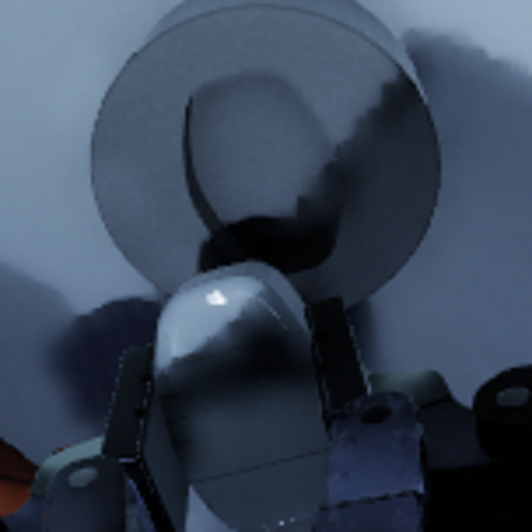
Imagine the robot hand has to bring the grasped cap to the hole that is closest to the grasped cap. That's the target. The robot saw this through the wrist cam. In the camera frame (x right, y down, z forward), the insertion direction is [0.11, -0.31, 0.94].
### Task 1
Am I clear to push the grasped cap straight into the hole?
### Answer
No. Tilt the grasped cap's back end 3 degrees to the right and 24 degrees further from the camera, pivoting on its leading end. Shift the grasped cap 3.9 mm to the left and 27.0 mm nearer to the camera. Then slide it straight in.
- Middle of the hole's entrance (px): (262, 179)
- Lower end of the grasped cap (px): (255, 379)
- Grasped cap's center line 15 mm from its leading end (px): (248, 400)
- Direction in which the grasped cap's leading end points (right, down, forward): [0.12, 0.10, 0.99]
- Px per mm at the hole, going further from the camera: 4.2
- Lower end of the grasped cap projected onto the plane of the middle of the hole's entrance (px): (266, 287)
